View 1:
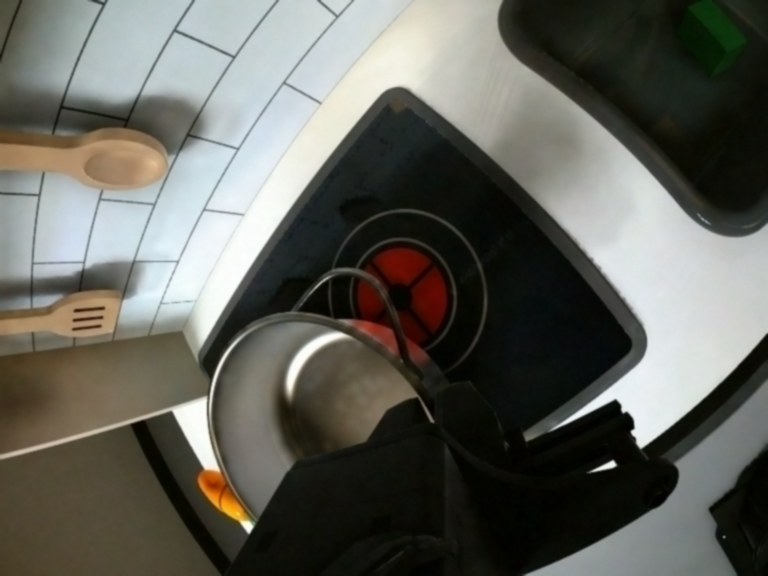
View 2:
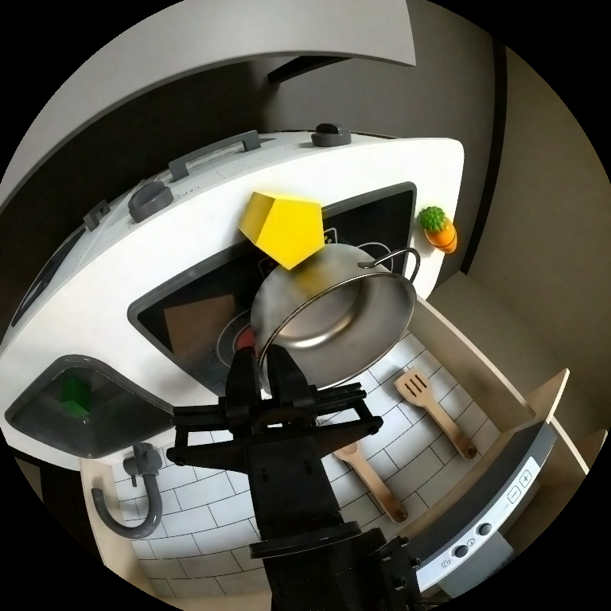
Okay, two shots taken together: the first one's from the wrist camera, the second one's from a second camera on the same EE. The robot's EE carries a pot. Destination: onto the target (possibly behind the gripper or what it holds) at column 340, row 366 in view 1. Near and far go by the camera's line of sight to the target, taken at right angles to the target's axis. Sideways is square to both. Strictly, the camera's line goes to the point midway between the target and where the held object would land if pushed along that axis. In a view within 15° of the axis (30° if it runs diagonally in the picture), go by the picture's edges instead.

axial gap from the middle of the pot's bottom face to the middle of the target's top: 1.83 cm
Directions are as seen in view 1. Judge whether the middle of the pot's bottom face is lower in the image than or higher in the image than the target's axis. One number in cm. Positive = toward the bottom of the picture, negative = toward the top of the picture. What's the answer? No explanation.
3.27
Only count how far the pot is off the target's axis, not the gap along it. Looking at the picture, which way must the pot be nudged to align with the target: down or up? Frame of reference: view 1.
Up
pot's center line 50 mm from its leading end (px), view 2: (344, 345)
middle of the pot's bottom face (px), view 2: (314, 299)
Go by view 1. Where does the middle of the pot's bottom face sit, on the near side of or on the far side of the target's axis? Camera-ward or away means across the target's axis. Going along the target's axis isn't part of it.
near side
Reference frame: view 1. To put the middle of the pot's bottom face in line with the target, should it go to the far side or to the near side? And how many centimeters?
far side, 0.84 cm
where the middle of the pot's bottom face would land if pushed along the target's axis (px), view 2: (303, 286)
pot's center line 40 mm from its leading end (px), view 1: (321, 451)
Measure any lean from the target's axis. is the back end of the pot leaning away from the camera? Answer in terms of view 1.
no
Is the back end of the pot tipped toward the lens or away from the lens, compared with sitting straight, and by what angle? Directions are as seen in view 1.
Toward the lens, 7°
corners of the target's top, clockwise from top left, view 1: (393, 95), (637, 346), (314, 534), (200, 362)
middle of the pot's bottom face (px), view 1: (362, 421)
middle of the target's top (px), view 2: (312, 309)
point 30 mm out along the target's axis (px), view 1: (307, 380)
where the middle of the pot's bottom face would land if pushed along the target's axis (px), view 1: (379, 409)
